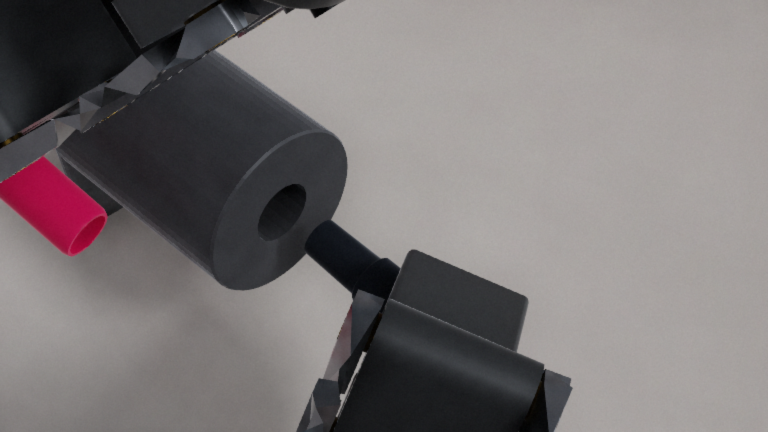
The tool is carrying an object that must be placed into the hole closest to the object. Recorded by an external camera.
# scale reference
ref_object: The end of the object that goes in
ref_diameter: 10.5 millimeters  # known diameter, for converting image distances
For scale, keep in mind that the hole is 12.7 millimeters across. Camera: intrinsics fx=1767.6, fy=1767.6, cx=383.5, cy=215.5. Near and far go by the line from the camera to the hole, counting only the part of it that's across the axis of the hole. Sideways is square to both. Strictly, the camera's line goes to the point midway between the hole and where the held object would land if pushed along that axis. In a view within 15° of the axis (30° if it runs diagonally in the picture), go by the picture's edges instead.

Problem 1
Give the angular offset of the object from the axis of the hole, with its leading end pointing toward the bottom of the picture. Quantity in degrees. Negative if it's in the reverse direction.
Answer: -3
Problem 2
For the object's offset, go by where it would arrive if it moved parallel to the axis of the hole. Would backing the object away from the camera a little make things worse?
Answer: Yes
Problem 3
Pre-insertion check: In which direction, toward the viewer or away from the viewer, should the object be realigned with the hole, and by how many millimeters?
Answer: Toward the viewer, 2.8 mm
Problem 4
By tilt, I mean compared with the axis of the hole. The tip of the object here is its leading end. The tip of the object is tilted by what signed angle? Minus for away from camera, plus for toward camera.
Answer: +4°
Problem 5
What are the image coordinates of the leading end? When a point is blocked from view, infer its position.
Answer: x=319, y=237
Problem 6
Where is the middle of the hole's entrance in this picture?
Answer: x=282, y=212
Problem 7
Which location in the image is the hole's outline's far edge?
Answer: x=295, y=222
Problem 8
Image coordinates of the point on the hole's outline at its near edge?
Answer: x=268, y=202
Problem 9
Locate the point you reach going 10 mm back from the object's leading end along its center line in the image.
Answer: x=356, y=267
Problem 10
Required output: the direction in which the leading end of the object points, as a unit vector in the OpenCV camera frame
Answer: [-0.71, -0.57, 0.41]
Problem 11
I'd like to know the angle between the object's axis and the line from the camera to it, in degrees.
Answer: 65 deg
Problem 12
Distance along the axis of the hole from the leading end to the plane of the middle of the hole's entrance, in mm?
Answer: 8.1 mm
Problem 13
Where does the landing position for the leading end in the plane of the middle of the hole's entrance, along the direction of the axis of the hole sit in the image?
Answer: x=289, y=214
